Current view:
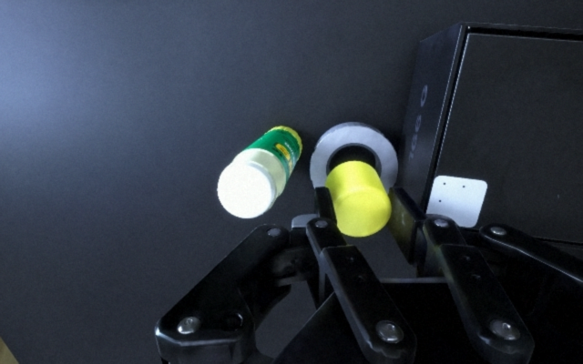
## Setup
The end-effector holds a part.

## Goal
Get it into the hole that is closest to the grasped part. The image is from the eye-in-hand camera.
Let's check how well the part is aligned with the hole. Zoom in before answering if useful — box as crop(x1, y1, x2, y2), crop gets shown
crop(270, 120, 400, 250)
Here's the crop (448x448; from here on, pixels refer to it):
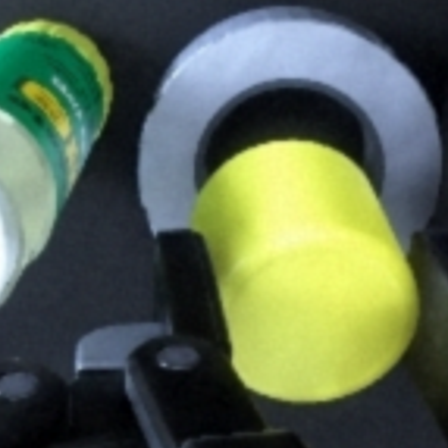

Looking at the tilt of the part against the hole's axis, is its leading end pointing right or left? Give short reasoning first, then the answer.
Leading end at [283, 223]
20 mm back along its center line: [304, 288]
If it were straight, that would be at [290, 263]
The difference has a component of 15.7 px right
At about 6.77 px/mm, that's 15.7 / 6.77 = 2.3 mm
Its rear end leans asin(2.3 / 20) = 7° that way, so its leading end points left
=> Left

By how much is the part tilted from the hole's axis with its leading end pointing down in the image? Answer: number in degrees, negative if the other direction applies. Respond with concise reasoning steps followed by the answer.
Leading end at [283, 223]
20 mm back along its center line: [304, 288]
If it were straight, that would be at [290, 263]
The difference has a component of 25.4 px down in the image
At about 6.27 px/mm, that's 25.4 / 6.27 = 4.1 mm
Its rear end leans asin(4.1 / 20) = 12° that way, so its leading end points up in the image
=> -12

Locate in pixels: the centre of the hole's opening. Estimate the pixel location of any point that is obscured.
[288, 171]

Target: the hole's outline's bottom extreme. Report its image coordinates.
[283, 251]

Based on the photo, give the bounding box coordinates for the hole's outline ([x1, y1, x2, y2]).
[203, 87, 375, 251]

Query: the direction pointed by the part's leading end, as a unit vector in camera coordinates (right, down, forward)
[0.01, -0.48, 0.88]

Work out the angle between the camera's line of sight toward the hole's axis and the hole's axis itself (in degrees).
15

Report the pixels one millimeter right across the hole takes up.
5.1

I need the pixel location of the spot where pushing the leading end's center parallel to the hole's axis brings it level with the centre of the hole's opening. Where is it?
[273, 166]
